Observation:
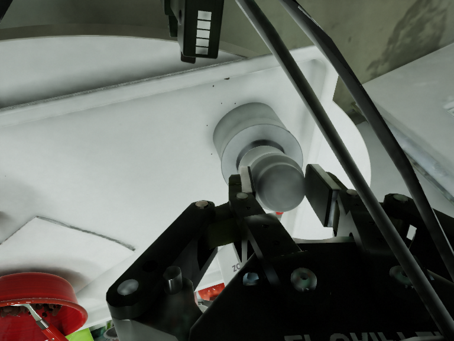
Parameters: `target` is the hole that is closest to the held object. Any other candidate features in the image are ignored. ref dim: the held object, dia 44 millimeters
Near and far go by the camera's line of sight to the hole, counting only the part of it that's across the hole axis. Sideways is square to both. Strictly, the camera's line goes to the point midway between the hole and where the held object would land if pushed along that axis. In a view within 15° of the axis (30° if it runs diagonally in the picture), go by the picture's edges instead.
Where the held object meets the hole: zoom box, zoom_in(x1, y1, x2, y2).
zoom_in(160, 100, 360, 300)
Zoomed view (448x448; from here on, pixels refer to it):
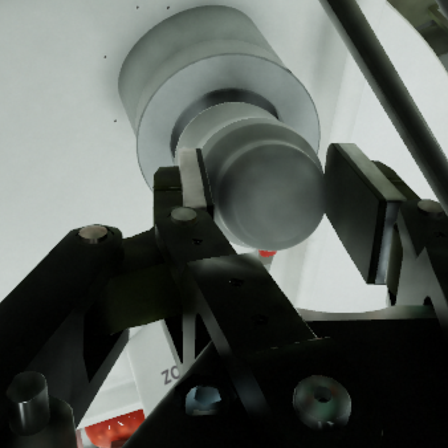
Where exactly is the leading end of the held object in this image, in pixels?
[233, 161]
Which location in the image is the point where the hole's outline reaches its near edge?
[207, 92]
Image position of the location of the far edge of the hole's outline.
[248, 192]
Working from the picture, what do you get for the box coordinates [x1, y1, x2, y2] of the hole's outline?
[170, 87, 286, 197]
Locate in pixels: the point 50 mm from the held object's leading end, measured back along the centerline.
[260, 186]
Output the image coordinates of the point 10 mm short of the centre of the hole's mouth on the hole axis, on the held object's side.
[232, 153]
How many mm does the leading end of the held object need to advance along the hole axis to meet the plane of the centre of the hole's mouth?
25.4 mm
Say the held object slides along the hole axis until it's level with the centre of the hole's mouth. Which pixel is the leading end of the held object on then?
[223, 137]
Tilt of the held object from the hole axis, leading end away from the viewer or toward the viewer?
away
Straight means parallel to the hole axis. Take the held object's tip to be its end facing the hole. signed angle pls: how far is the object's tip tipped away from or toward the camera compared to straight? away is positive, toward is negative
+14°
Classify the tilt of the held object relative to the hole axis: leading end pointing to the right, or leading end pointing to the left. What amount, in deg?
left, 5°
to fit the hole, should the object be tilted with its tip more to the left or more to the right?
right
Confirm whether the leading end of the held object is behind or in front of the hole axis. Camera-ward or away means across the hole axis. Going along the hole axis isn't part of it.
in front
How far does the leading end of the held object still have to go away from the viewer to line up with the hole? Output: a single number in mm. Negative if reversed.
3.8
